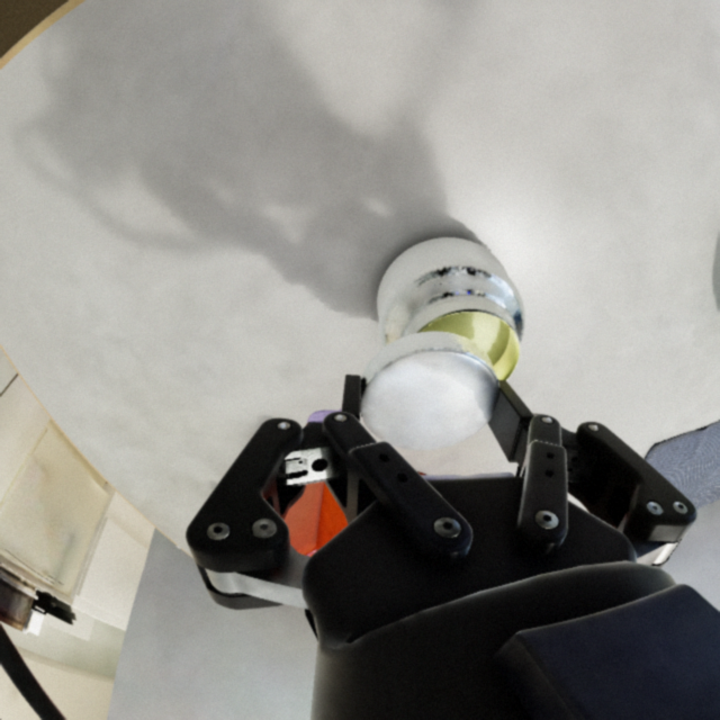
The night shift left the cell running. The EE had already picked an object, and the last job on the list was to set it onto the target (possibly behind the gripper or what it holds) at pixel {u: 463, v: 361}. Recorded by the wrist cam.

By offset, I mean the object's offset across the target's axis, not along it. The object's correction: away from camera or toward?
Toward the camera.

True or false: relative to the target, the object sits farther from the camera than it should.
True

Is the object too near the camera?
No

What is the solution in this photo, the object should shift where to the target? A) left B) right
B

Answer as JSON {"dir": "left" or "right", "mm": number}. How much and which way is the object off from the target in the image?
{"dir": "left", "mm": 19.3}

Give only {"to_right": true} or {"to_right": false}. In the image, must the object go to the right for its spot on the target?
{"to_right": true}
